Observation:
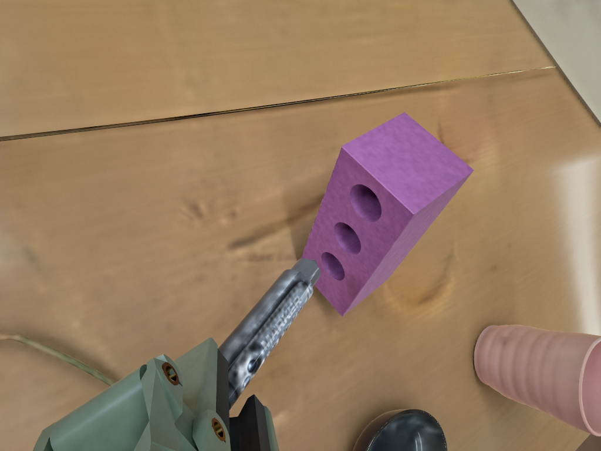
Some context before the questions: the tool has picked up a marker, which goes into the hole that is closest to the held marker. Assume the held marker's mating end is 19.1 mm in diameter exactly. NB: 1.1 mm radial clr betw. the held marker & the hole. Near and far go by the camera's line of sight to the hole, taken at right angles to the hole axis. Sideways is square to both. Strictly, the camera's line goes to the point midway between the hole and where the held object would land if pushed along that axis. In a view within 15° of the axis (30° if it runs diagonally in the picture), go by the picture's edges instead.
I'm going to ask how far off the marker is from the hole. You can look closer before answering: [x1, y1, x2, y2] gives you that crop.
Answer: [170, 170, 380, 380]
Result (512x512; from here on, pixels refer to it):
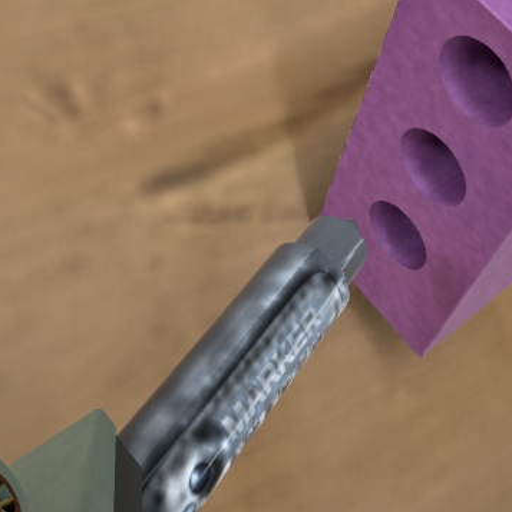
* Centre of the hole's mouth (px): (432, 167)
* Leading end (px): (353, 222)
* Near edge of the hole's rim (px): (453, 153)
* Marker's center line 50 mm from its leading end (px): (229, 380)
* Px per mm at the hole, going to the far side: 2.3
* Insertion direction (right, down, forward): [0.75, -0.47, 0.47]
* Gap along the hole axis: 25.4 mm
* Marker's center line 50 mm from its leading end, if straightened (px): (170, 349)
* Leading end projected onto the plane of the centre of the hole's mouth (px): (432, 167)
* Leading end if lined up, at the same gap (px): (353, 222)

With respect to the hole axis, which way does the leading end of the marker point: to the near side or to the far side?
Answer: Far side

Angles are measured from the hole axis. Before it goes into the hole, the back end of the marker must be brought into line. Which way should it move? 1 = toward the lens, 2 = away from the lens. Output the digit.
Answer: 2

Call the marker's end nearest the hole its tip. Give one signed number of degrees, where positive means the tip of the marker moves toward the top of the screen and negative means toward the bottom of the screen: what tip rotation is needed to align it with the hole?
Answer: -12.9

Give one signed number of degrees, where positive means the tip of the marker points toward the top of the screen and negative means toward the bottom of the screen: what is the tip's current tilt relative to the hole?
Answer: 12.9
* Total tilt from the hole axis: 19.4 degrees
